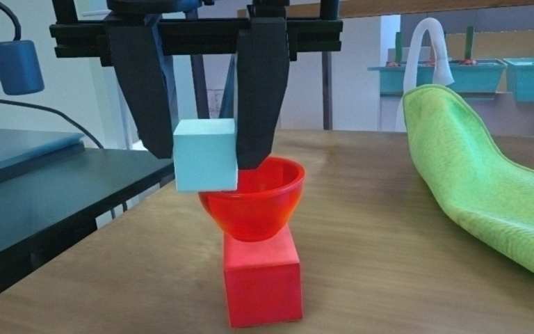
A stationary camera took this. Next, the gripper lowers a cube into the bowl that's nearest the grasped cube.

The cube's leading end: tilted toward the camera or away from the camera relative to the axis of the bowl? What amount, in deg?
1 degree away
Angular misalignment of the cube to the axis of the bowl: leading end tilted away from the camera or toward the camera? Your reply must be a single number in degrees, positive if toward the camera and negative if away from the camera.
-1
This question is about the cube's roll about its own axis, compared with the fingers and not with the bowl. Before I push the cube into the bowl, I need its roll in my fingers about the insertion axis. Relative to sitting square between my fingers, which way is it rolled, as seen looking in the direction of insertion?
Clockwise
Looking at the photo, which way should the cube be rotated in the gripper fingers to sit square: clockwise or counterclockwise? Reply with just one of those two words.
counterclockwise
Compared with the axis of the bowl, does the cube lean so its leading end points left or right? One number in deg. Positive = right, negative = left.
-3
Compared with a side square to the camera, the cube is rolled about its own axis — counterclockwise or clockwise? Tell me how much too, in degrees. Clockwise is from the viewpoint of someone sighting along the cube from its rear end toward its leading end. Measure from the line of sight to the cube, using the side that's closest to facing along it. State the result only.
6 degrees clockwise
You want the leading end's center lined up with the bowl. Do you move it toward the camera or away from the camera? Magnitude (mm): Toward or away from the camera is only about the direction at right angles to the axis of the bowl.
5.8 mm away
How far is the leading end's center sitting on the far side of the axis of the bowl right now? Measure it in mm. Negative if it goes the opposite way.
-5.8
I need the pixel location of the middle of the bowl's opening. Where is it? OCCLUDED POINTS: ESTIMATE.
[249, 173]
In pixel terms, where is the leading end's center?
[209, 180]
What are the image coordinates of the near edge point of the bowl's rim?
[253, 192]
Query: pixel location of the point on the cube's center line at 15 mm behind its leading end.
[207, 145]
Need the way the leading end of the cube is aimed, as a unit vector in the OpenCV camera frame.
[0.01, 0.94, 0.34]
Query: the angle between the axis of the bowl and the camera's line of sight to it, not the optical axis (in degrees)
70
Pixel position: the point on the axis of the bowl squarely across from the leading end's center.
[249, 171]
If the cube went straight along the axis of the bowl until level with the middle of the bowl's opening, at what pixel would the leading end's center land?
[209, 182]
